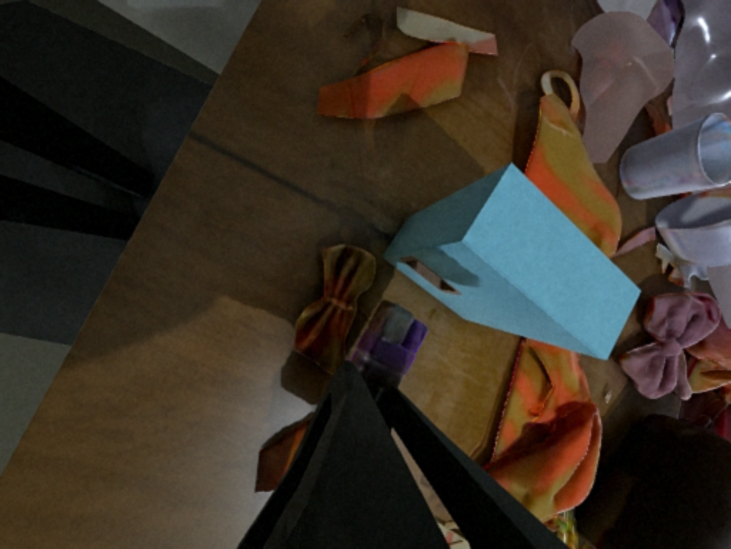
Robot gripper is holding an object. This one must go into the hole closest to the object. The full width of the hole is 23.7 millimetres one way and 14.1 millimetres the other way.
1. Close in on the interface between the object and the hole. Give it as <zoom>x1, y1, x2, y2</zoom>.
<zoom>300, 210, 520, 430</zoom>
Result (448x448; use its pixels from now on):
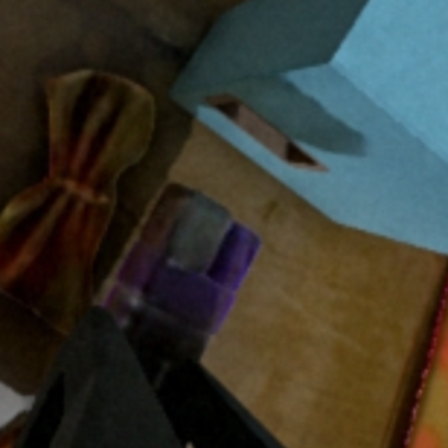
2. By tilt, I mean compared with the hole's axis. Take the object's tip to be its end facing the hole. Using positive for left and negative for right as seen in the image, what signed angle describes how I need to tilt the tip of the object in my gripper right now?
-4°
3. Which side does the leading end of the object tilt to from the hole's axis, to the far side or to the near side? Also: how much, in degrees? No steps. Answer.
1° to the near side
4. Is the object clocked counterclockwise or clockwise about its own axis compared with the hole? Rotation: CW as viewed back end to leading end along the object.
clockwise
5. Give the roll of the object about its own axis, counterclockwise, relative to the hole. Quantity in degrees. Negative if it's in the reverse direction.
-12
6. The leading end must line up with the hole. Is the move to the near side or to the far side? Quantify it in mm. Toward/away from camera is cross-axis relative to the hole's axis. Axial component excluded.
Hard to tell from this view: probably between 2 mm to the near side and 8 mm to the far side. I'd look again from closer, or from another side.
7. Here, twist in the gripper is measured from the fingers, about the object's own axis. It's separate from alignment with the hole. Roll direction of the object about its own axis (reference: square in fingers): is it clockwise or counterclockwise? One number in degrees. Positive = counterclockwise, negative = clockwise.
-11
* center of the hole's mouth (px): (264, 134)
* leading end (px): (217, 205)
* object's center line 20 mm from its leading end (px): (171, 291)
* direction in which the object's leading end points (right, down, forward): [0.49, -0.86, 0.14]
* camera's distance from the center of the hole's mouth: 11.5 cm
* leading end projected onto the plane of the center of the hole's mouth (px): (266, 129)
